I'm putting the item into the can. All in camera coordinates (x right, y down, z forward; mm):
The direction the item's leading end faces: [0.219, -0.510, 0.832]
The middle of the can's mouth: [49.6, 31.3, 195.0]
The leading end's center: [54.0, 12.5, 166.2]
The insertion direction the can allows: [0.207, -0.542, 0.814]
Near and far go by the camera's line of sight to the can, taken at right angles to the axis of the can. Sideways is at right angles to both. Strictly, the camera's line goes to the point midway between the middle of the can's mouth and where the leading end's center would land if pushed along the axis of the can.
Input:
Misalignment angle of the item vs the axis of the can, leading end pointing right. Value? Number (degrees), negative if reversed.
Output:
+0.3

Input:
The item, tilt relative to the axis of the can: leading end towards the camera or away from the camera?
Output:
Away

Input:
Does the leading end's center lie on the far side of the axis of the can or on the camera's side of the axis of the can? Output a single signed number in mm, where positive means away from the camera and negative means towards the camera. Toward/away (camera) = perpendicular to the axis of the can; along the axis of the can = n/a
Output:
-29.7

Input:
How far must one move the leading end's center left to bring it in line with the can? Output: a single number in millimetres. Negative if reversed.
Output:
+12.8
